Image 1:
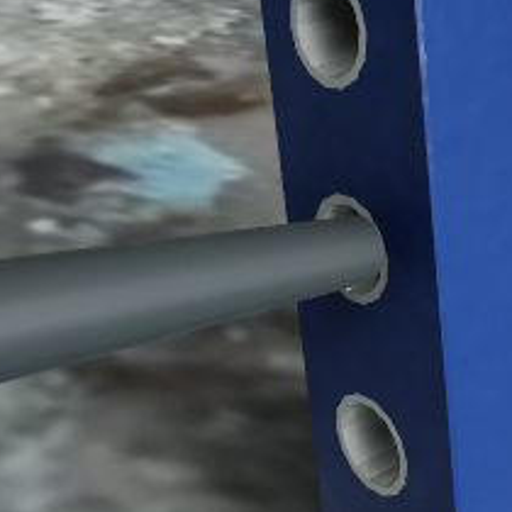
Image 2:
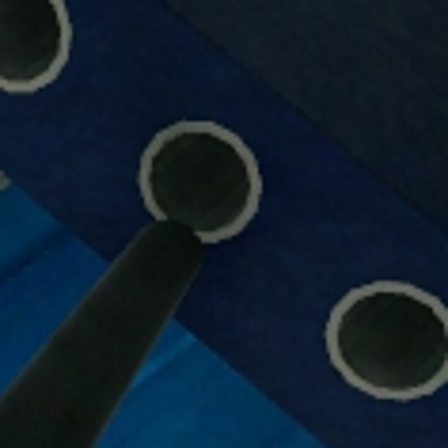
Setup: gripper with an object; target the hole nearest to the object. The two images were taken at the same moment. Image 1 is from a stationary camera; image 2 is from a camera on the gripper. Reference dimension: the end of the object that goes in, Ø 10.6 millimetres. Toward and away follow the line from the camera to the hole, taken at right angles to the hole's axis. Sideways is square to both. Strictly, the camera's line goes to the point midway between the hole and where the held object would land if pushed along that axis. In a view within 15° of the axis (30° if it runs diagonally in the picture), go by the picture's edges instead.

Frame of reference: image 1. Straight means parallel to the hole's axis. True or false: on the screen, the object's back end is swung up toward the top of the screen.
True
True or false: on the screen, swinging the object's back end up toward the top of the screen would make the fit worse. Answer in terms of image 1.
True
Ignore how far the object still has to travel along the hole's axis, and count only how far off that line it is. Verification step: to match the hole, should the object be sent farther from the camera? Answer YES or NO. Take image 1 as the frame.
YES
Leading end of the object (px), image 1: [361, 248]
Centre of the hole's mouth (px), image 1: [349, 249]
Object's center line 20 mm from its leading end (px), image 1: [203, 280]
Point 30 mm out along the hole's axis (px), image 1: [120, 334]
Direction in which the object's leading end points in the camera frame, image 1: [0.77, -0.13, 0.62]
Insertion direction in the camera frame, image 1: [0.75, -0.26, 0.61]
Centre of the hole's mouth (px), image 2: [198, 182]
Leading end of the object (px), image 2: [168, 250]
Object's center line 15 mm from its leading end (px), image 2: [118, 321]
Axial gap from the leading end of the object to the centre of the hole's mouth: 3.2 mm
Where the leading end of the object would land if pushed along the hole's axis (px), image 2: [182, 238]
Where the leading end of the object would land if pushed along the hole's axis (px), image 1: [383, 240]
